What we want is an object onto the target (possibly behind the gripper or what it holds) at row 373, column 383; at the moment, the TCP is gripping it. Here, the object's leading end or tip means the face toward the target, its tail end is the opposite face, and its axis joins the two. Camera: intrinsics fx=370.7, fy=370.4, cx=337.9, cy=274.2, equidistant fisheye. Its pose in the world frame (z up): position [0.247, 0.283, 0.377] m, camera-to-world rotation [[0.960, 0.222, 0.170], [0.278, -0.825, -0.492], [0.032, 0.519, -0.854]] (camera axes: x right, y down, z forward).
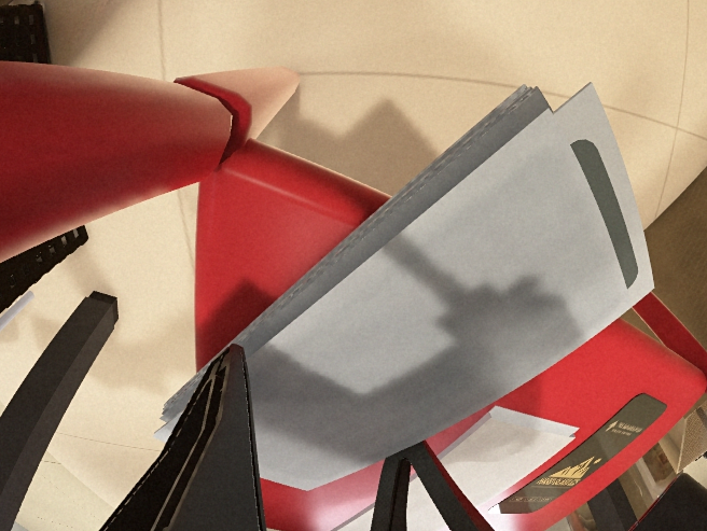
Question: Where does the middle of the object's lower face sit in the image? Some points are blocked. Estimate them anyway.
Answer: (398, 381)
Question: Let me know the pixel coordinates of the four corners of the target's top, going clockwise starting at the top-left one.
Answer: (157, 419), (531, 94), (626, 290), (305, 491)
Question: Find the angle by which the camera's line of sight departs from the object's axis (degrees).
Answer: 55.5
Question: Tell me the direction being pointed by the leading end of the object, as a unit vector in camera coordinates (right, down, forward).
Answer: [-0.07, -0.61, 0.79]
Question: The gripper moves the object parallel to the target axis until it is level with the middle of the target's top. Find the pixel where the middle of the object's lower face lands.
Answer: (394, 362)
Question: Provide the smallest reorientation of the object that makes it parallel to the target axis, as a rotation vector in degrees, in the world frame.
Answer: [-5, -4, 0]
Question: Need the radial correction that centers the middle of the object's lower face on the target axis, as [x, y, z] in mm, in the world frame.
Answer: [-1.4, -6.0, 0.0]
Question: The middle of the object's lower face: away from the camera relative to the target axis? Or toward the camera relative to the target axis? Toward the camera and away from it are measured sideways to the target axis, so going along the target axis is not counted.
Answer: toward
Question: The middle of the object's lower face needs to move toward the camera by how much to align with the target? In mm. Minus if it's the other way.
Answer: -5
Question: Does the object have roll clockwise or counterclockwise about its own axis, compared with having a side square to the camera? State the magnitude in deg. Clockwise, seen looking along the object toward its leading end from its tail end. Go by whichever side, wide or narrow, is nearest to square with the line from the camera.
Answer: 30.4° counterclockwise
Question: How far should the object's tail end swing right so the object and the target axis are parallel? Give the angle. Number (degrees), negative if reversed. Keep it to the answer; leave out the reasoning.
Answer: -0.9
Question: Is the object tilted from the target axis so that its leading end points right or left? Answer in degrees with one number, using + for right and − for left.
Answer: -0.9
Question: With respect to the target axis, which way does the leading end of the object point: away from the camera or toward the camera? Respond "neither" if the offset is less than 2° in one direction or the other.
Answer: toward
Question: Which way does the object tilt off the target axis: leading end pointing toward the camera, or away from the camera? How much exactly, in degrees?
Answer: 6.5° toward
